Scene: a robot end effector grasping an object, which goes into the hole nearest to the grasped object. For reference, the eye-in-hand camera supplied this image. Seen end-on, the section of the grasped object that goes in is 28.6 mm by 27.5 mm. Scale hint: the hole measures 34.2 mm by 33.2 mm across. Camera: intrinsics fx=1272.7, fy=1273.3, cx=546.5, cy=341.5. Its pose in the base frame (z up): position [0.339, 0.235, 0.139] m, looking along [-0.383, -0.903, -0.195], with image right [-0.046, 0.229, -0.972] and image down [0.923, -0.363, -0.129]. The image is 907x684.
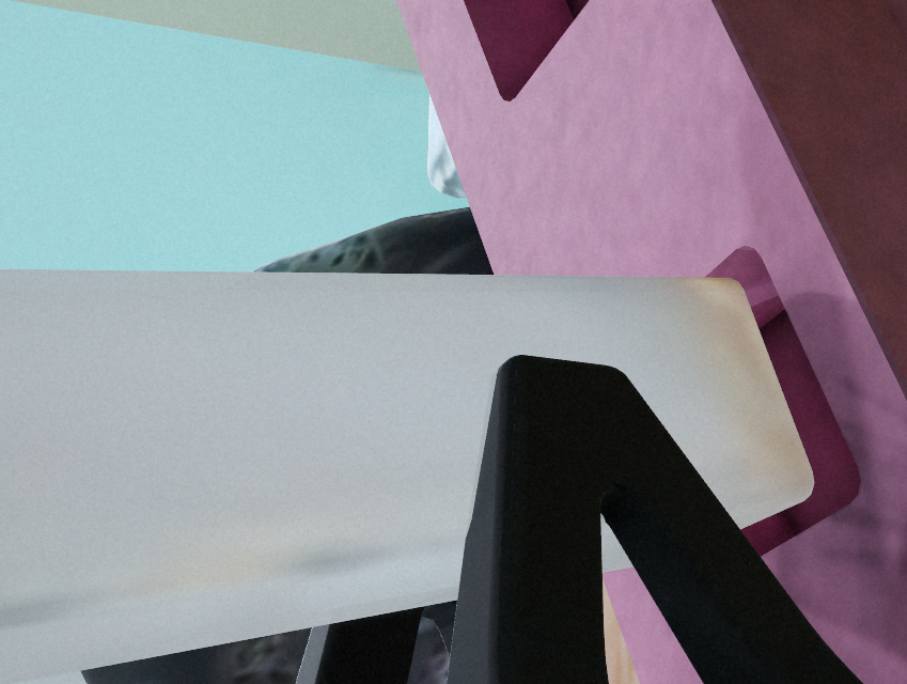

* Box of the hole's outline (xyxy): [605, 230, 868, 602]
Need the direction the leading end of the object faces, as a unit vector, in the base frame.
[-0.29, -0.39, -0.87]
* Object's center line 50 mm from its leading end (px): (337, 449)
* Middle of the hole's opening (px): (721, 422)
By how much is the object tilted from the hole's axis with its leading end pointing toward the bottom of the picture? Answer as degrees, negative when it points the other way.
+1
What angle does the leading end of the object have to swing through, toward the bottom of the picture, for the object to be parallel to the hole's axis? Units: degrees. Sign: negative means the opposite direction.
-1
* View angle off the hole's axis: 47°
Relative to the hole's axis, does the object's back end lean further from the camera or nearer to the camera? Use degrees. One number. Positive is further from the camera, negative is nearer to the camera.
-5
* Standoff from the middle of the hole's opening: 4 mm
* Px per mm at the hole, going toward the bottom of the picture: 8.2
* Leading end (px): (700, 422)
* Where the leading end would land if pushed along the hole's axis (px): (722, 420)
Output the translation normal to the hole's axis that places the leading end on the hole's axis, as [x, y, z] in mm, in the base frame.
[0.1, -0.3, 0.1]
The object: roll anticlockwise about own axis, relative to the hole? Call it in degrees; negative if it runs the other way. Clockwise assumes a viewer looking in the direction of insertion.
-5
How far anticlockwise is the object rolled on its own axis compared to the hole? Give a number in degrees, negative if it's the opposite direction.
-5
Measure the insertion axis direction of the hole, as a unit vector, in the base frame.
[-0.29, -0.32, -0.90]
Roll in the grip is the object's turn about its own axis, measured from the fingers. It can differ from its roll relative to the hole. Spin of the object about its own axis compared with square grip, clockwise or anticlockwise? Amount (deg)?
Clockwise, 1°
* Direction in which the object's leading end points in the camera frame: [0.77, -0.01, 0.64]
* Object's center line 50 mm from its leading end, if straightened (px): (319, 457)
